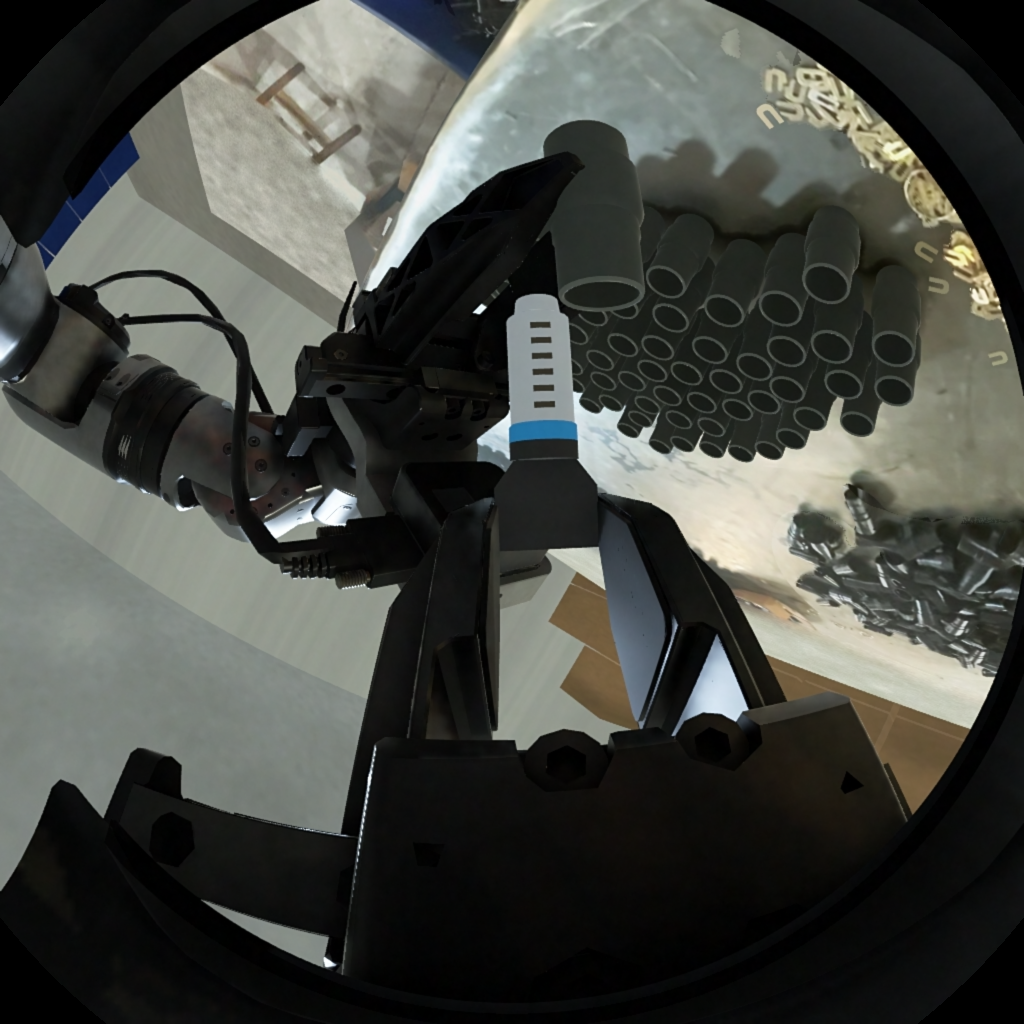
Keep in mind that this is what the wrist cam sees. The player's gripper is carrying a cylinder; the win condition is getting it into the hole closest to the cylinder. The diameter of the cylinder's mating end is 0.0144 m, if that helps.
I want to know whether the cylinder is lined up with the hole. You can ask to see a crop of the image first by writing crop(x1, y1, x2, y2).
crop(370, 120, 760, 510)
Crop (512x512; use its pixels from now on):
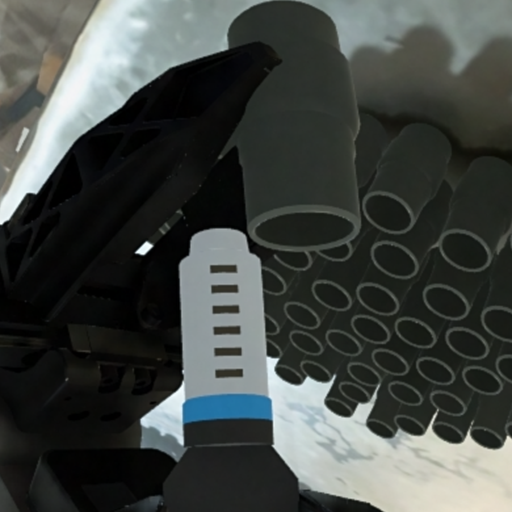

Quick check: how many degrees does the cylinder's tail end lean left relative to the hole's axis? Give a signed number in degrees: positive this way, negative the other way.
-0.4

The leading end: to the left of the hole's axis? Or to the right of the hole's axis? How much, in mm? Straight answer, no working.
15.7 mm left

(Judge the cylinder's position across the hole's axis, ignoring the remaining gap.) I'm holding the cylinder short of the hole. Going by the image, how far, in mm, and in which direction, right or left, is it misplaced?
15.7 mm, left
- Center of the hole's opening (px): x=304, y=232
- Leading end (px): x=218, y=239
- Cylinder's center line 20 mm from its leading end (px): x=224, y=343
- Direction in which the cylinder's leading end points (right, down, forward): [-0.04, -1.00, -0.05]
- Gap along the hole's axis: 1.3 mm
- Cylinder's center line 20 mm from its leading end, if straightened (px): x=223, y=344
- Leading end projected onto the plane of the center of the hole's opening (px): x=218, y=232
